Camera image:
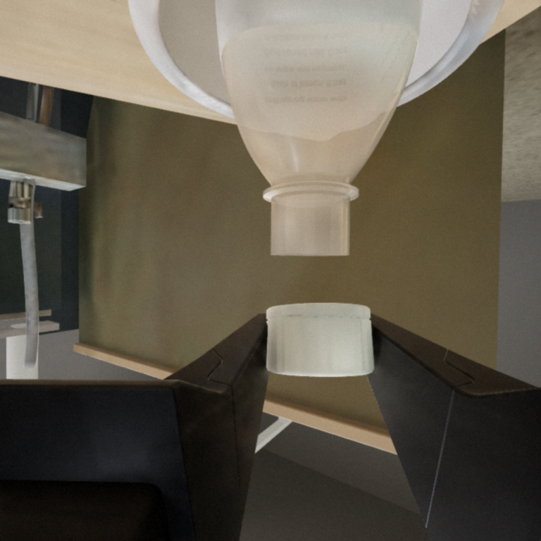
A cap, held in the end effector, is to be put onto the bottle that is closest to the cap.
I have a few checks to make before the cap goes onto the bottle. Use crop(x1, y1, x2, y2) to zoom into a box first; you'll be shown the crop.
crop(230, 230, 390, 390)
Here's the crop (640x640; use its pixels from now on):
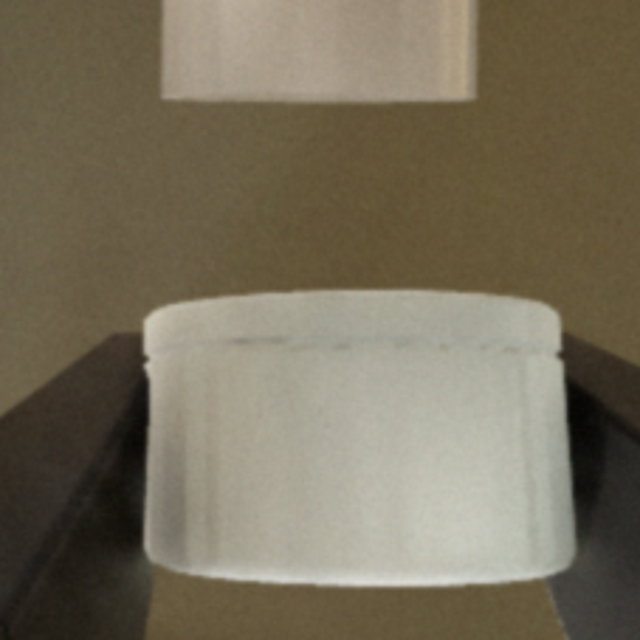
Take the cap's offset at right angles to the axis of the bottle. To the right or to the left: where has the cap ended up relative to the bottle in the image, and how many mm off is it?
To the right, 2.6 mm
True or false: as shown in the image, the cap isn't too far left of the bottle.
True
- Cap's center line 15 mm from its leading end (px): (352, 510)
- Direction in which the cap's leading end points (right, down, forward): [0.00, -0.97, 0.23]
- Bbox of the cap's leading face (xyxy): [144, 289, 558, 334]
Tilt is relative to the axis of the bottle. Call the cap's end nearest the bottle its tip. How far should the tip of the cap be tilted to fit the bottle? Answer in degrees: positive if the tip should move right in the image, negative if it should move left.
+2°
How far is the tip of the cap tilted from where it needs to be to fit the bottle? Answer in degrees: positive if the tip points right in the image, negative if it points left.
-2°
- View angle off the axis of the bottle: 88°
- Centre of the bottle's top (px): (316, 99)
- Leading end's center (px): (346, 315)
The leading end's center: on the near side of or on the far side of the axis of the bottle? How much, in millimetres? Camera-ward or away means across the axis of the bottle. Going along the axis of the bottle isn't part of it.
Hard to tell from this view: probably between 19.0 mm to the near side and 7.0 mm to the far side. I'd look again from closer, or from another side.
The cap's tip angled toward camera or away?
away
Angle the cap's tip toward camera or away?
toward
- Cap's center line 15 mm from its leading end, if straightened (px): (344, 501)
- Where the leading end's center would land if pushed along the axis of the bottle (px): (349, 99)
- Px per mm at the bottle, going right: 12.6
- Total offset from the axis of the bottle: 2.6 mm
